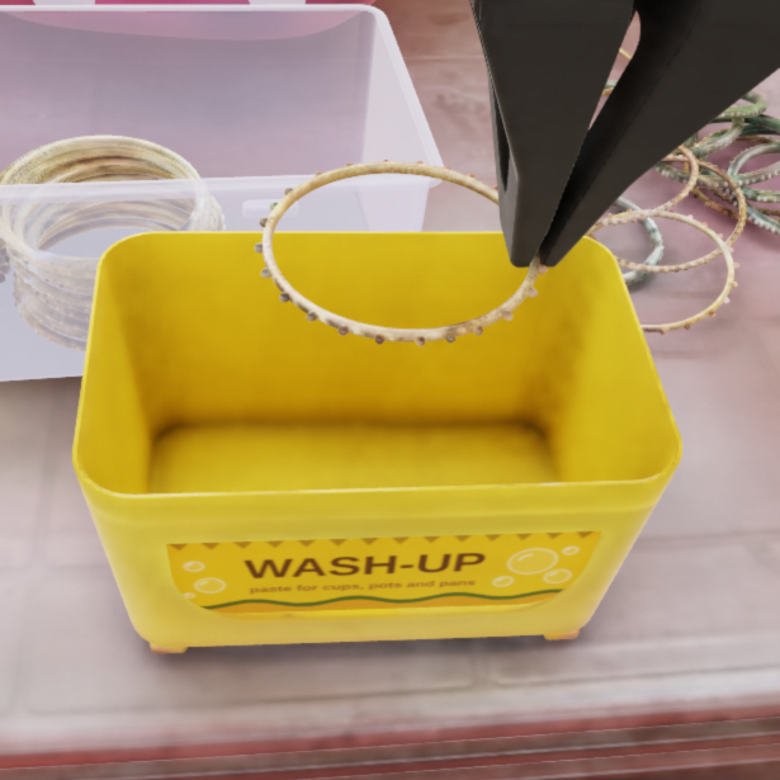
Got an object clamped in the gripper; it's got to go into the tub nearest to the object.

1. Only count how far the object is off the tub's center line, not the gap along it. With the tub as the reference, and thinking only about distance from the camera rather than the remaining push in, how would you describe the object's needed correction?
Further from the camera
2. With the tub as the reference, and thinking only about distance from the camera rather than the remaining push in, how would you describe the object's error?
Closer to the camera than the target
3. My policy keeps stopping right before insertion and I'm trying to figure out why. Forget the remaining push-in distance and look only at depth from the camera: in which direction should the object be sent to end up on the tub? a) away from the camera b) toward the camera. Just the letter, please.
a
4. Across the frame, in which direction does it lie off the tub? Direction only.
right
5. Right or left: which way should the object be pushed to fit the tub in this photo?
It should be pushed to the left.
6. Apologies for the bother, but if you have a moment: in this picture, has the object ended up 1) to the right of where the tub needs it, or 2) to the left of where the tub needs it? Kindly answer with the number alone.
1
